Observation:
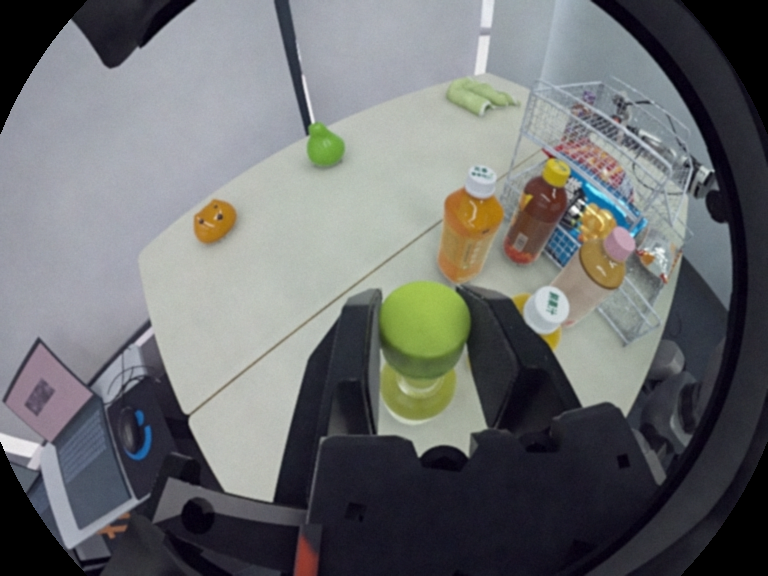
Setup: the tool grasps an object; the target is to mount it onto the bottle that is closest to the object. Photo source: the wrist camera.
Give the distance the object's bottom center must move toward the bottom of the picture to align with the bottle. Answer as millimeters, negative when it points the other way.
-5.8
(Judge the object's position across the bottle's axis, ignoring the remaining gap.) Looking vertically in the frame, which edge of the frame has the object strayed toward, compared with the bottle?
The bottom edge
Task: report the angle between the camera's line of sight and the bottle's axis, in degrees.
13
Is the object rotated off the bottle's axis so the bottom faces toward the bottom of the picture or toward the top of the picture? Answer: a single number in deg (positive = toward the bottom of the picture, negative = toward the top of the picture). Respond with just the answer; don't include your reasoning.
11
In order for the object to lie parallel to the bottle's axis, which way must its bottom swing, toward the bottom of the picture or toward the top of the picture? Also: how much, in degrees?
11 deg up
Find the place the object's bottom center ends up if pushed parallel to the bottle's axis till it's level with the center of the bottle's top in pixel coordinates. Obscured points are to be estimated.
(414,379)
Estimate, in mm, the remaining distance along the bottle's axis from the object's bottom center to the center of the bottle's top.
Can't tell exactly when looking along the axis: about 64 to 82 mm. A look from the side would help.
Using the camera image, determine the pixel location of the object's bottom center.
(422,343)
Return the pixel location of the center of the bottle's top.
(421,369)
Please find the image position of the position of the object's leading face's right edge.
(462,341)
